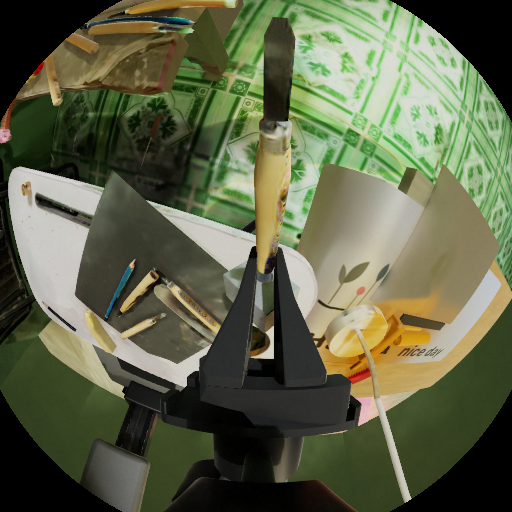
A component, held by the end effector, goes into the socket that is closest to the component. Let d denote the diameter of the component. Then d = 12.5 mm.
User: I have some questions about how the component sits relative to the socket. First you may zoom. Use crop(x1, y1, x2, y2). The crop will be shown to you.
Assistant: crop(210, 190, 330, 310)
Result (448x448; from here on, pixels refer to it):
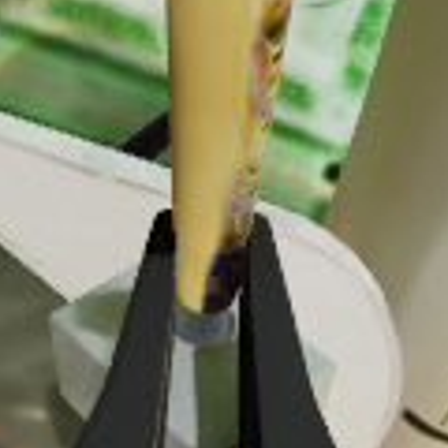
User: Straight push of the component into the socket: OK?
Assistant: No. Swing the component's rear end 24° away from the camera, pivoting on its leading end. Shift the component 3 mm away from the camera. Then slide it straight in.
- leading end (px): (207, 286)
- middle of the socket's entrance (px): (203, 320)
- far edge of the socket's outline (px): (205, 296)
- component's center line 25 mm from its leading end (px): (211, 233)
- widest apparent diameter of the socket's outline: 67 px
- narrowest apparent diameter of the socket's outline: 50 px
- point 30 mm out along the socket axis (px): (211, 212)
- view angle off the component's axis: 20°
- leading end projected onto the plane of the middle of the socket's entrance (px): (203, 330)
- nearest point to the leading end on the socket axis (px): (206, 276)
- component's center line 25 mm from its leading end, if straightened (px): (214, 185)
